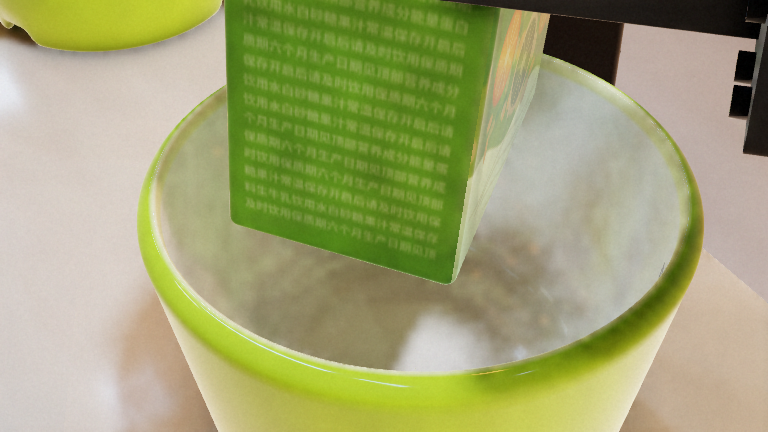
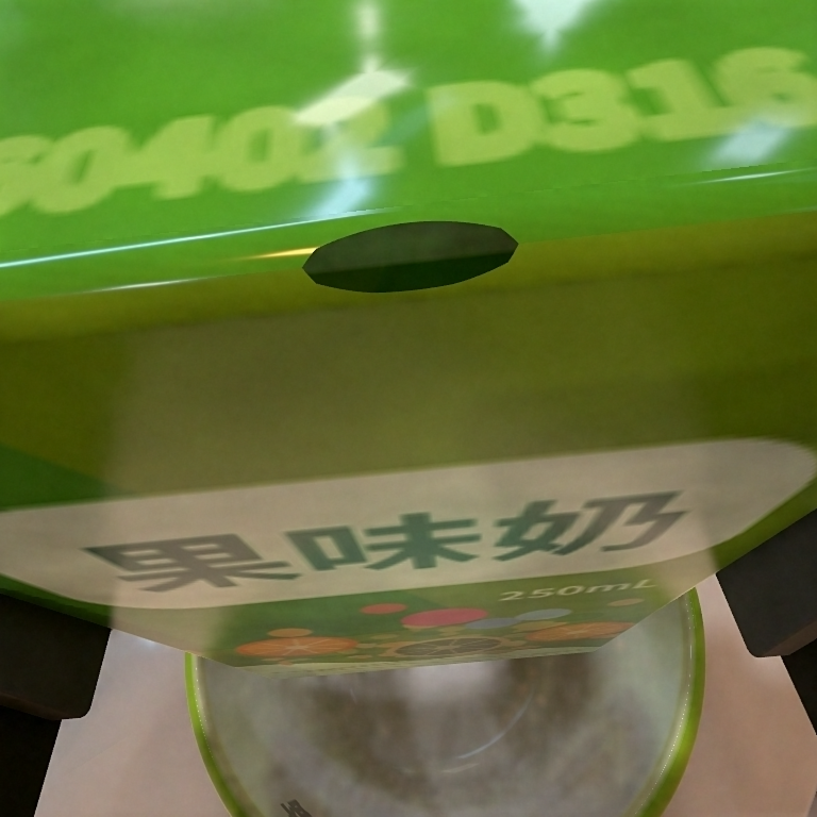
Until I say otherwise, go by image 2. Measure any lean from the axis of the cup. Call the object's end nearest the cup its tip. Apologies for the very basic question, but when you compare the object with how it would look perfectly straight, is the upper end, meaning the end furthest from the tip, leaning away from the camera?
No

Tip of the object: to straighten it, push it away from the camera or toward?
Toward

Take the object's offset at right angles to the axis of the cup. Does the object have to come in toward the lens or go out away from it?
in
